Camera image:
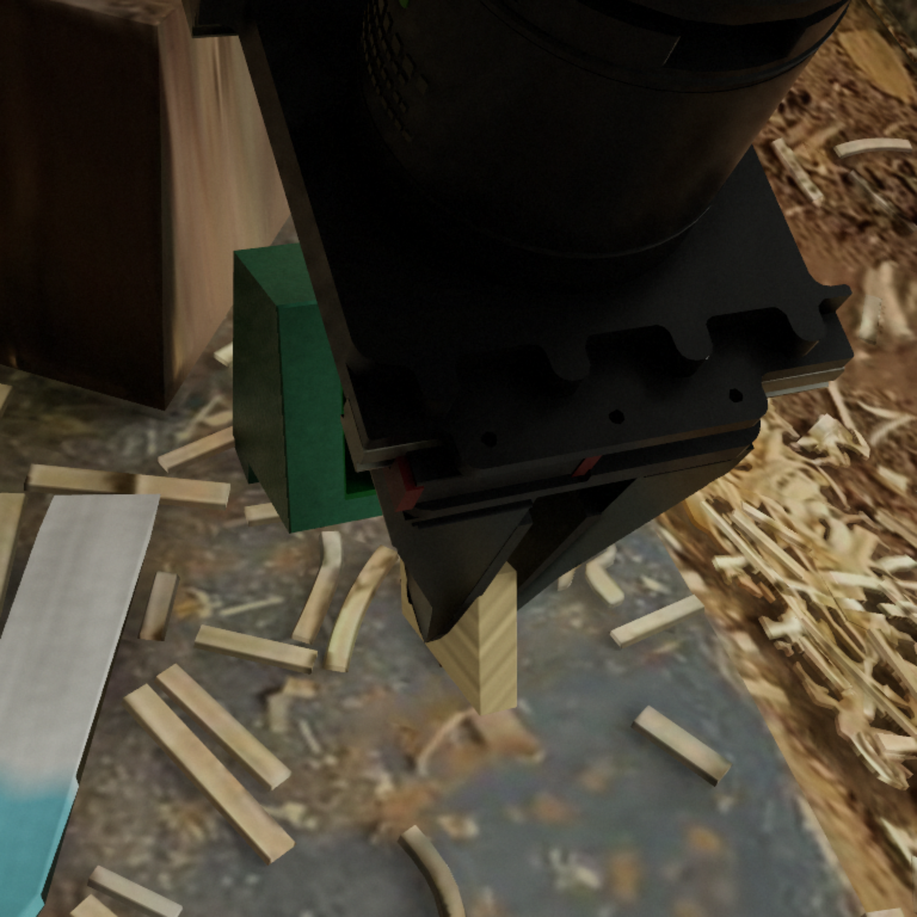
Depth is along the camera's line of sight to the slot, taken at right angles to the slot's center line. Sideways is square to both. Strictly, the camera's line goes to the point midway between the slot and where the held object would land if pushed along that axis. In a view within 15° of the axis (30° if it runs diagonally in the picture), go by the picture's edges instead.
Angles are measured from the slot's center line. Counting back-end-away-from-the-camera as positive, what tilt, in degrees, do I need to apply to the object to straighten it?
4 degrees

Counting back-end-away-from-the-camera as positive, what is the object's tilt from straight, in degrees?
-4 degrees

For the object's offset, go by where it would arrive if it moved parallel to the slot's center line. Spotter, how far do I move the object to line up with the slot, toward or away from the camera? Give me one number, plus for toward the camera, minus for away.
+18.2 mm

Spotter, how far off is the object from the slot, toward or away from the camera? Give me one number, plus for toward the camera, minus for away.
-18.2 mm
